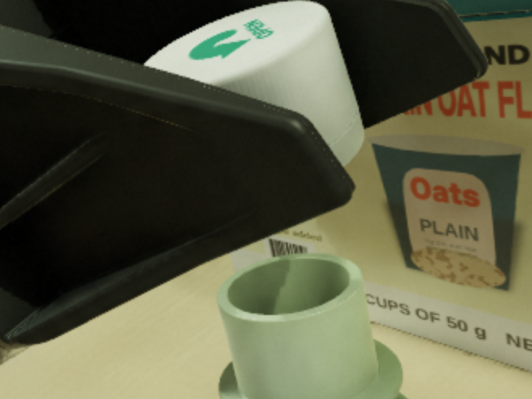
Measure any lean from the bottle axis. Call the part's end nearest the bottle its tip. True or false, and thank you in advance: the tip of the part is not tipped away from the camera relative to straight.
False
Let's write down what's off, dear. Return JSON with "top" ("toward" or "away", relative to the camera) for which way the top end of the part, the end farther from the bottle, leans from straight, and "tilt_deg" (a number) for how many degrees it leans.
{"top": "toward", "tilt_deg": 7}
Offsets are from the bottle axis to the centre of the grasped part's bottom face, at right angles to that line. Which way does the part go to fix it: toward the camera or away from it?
Away from the camera, 5 mm.
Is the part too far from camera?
No
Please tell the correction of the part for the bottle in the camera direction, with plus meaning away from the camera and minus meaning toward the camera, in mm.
+5 mm
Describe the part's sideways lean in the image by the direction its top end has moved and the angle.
Left, 5°
